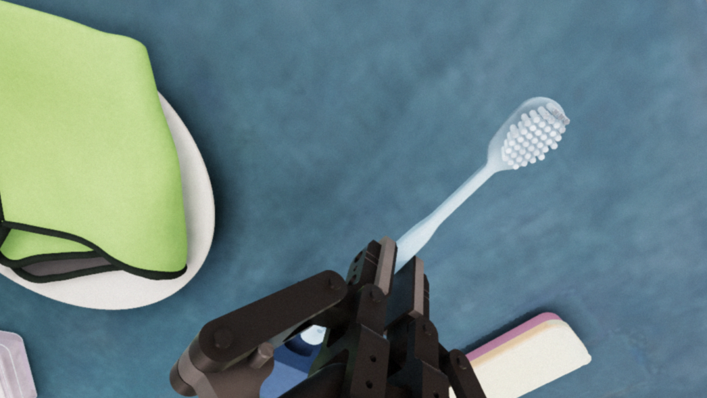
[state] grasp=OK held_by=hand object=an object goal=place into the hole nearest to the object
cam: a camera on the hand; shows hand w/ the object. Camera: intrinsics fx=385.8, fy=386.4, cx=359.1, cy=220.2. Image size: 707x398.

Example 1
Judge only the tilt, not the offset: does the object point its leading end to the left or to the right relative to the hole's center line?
left
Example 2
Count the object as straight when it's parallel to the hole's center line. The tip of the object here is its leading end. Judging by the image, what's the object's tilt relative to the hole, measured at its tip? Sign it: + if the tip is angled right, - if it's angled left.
-14°
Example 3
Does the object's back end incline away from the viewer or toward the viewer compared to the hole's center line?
toward
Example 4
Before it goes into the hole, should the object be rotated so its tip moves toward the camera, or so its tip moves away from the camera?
It should be rotated so its tip moves toward the camera.
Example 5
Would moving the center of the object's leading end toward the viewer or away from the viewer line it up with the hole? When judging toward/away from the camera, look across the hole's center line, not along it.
away
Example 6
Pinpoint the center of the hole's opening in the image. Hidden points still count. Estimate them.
(298, 346)
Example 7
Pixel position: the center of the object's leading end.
(305, 340)
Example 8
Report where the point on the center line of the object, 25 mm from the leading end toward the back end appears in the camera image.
(327, 321)
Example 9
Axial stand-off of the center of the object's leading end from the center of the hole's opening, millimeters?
13.8 mm
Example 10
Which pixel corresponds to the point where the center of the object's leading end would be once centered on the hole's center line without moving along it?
(306, 331)
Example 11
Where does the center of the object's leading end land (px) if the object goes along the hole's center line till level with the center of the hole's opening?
(297, 355)
